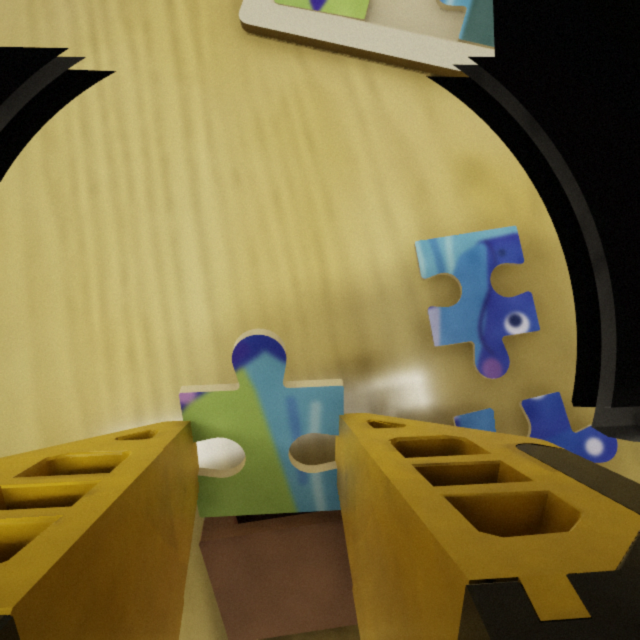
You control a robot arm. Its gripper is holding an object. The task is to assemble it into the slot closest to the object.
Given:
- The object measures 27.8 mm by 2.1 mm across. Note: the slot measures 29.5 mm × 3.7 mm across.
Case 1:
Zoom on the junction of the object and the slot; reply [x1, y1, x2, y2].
[90, 250, 480, 640]
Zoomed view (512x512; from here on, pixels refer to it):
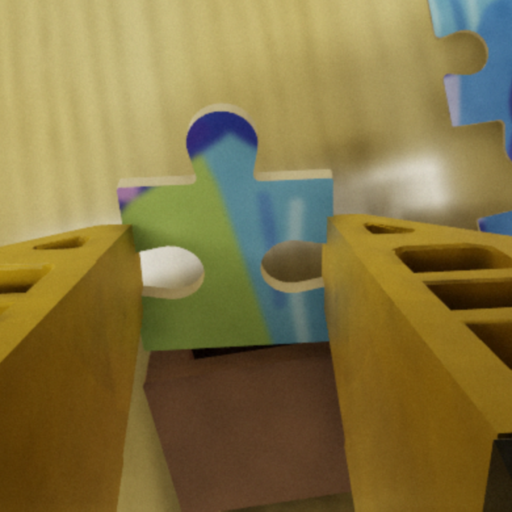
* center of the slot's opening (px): [281, 337]
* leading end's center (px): [238, 340]
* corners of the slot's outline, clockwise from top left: [190, 343], [371, 315], [375, 331], [188, 360]
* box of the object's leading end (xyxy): [143, 330, 332, 351]
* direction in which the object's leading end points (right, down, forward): [0.02, 0.88, 0.47]
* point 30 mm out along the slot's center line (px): [248, 173]
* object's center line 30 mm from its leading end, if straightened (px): [198, 166]
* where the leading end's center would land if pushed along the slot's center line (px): [244, 366]
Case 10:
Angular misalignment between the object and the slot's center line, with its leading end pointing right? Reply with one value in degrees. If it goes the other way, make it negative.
-6
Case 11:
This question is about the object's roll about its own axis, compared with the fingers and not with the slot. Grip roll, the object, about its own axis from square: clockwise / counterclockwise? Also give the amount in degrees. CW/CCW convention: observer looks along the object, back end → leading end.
clockwise, 2°
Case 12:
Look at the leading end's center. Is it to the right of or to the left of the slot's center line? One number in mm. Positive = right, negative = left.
-6.4
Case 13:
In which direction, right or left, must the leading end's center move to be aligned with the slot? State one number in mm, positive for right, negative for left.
6.4
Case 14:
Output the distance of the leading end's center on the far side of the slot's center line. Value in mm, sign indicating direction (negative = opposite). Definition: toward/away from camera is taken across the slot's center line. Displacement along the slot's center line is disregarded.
-4.0
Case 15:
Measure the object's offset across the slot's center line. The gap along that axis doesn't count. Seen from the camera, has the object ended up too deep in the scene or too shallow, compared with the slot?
Too shallow
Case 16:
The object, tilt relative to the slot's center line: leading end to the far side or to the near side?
far side
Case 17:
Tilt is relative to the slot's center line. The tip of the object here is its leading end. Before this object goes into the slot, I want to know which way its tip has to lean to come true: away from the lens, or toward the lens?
Toward the lens
